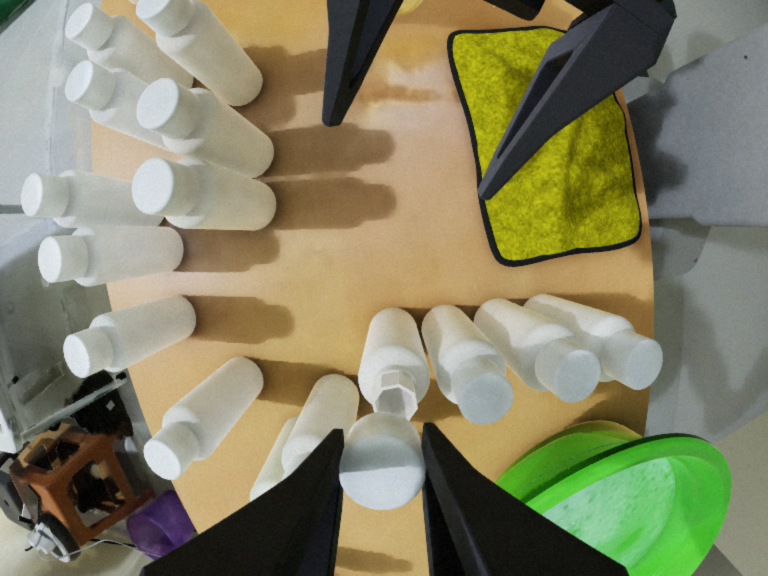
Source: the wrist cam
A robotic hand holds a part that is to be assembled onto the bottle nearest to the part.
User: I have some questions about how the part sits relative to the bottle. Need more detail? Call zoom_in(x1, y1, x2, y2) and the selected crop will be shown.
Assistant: zoom_in(300, 330, 470, 500)
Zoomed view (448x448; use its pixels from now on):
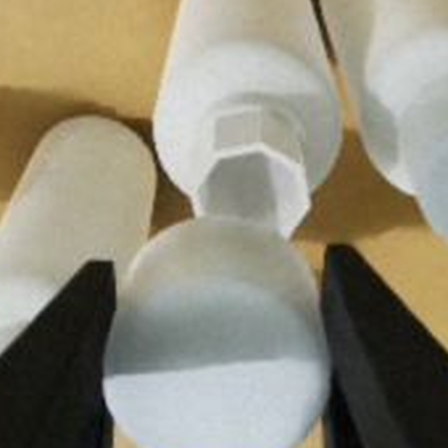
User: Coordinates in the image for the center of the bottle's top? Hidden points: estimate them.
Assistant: [249, 197]
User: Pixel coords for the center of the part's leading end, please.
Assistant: [219, 305]
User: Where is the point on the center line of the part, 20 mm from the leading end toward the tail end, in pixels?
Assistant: [216, 373]
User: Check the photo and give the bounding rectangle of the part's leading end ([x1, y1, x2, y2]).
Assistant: [121, 213, 318, 390]
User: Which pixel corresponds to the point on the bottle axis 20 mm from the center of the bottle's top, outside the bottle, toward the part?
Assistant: [251, 258]
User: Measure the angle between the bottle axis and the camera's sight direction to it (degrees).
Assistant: 26 deg
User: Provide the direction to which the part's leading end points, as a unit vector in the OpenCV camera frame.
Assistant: [0.01, 0.04, 1.00]
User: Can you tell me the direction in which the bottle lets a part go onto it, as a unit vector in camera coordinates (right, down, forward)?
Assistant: [0.02, -0.14, 0.99]
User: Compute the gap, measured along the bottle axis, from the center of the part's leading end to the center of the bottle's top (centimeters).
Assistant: 3.56 cm
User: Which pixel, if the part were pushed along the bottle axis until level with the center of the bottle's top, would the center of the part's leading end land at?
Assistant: [223, 188]
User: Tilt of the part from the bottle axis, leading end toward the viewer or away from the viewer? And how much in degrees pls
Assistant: away, 10 deg
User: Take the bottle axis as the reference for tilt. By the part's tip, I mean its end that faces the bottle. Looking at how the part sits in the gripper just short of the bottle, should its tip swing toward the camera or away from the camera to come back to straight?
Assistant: Its tip should swing 10° toward the camera.
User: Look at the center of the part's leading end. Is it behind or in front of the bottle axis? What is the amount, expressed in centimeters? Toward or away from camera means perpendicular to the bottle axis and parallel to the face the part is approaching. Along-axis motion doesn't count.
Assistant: in front, 0.17 cm
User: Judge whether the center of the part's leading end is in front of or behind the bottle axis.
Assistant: in front
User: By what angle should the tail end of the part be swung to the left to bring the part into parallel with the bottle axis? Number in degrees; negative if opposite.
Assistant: 0
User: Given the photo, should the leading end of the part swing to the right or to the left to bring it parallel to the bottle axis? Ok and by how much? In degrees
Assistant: 0 deg
